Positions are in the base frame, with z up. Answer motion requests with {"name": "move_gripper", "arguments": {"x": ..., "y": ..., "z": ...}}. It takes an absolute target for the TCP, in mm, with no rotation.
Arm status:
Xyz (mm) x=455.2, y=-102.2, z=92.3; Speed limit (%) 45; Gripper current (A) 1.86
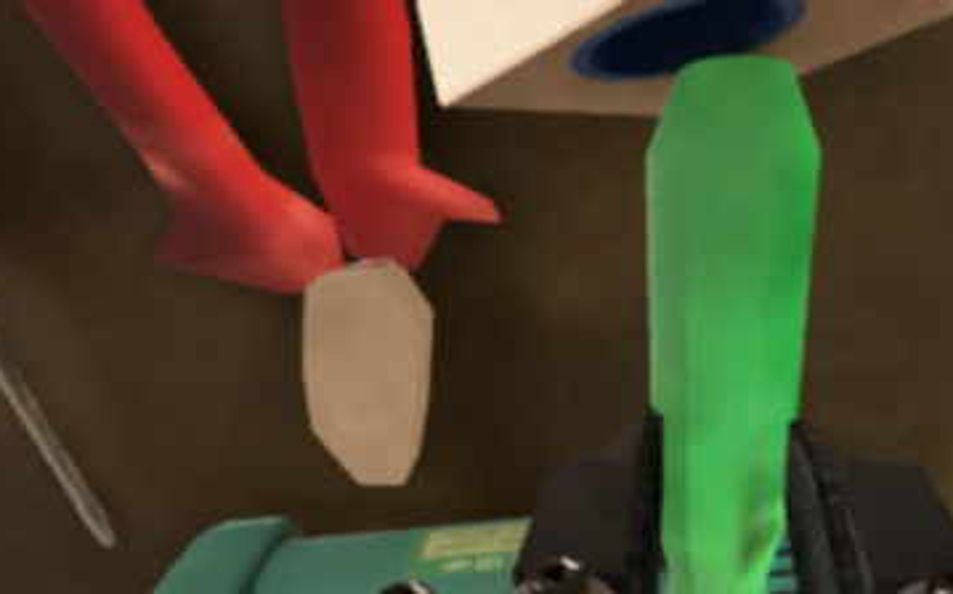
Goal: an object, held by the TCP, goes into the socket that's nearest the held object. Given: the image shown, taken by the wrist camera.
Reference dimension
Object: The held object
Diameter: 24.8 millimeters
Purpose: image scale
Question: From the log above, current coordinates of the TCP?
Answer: x=455.2, y=-102.2, z=92.3
